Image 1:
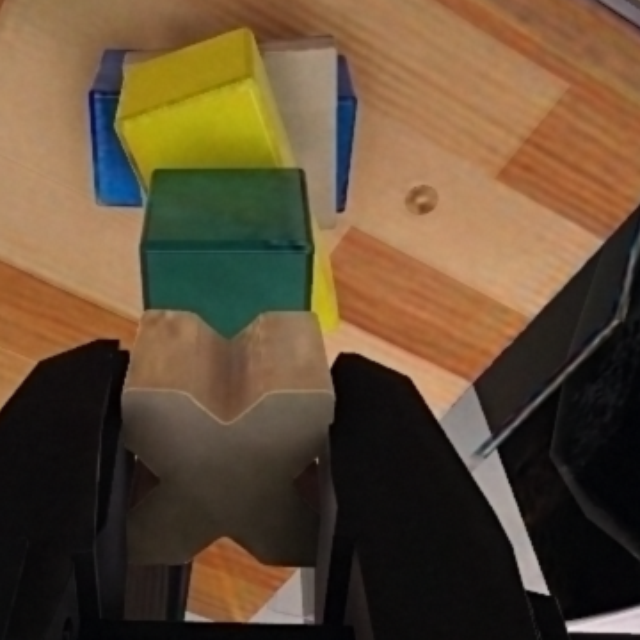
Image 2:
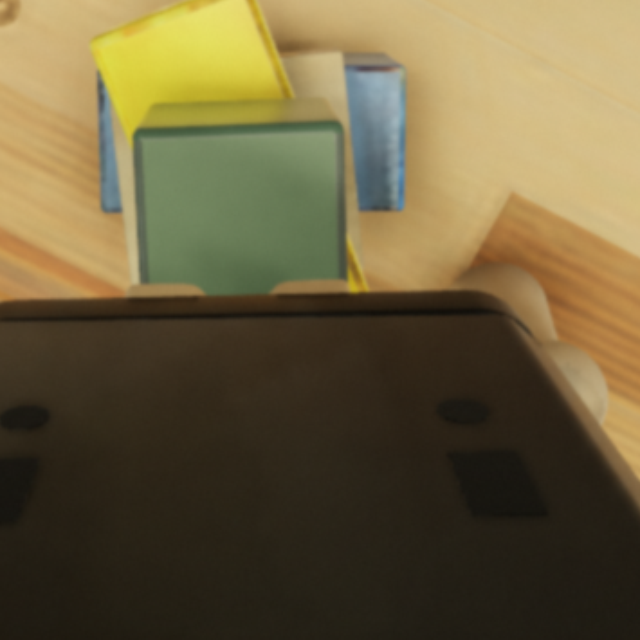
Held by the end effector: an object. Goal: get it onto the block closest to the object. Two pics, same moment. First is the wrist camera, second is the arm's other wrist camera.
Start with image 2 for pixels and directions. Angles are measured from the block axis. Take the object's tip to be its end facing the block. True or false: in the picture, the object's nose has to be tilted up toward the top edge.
False

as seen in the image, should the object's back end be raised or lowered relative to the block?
it should be raised.

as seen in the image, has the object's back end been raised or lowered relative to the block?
it's been lowered.

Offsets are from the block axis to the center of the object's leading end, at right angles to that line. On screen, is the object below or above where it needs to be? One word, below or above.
below
